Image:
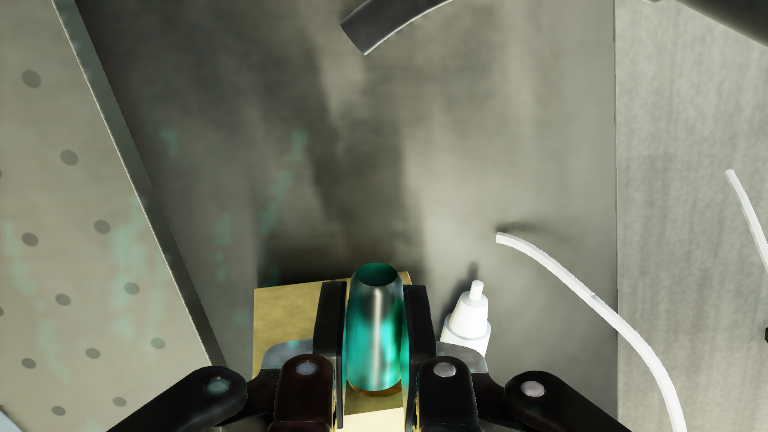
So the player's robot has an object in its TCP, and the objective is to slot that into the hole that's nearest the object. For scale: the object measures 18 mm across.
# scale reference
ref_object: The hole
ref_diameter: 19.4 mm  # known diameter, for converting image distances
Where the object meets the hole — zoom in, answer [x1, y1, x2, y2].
[260, 212, 480, 432]
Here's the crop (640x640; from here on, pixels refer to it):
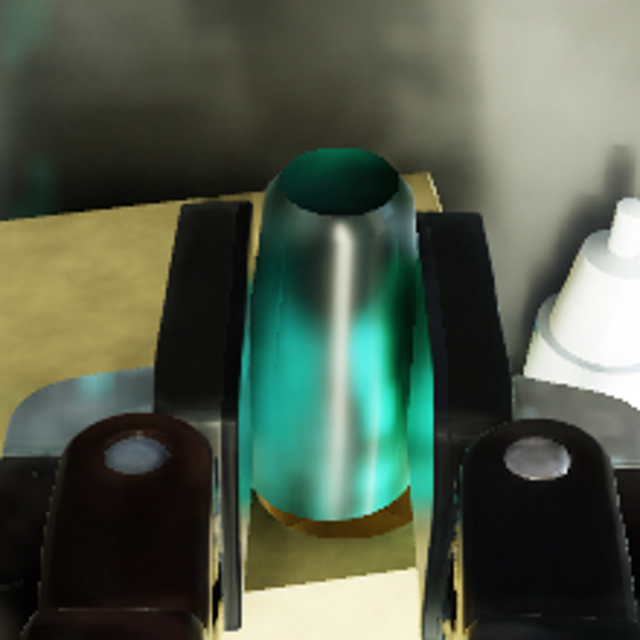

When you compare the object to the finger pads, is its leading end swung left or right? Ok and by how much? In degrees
1° right

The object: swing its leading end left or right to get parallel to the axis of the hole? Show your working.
Leading end at (330,455)
30 mm back along its center line: (330,216)
If it were straight, that would be at (319,215)
The difference has a component of 11.1 px right
At about 10.74 px/mm, that's 11.1 / 10.74 = 1.0 mm
Its back end leans asin(1.0 / 30) = 2° that way, so its leading end points left
So: right

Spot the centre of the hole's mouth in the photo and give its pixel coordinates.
(348,468)

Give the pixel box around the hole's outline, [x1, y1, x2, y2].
[252, 404, 443, 539]

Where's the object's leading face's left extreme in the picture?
(241,457)

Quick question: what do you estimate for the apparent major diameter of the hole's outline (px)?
191

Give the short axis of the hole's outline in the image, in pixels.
134

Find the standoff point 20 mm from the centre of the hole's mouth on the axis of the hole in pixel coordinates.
(342,314)

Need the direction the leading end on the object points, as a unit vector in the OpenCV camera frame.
[-0.01, 0.86, 0.51]

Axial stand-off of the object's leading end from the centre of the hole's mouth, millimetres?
1.9 mm

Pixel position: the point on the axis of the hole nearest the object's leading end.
(347,455)

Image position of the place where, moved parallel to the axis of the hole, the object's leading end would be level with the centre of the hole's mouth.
(330,468)
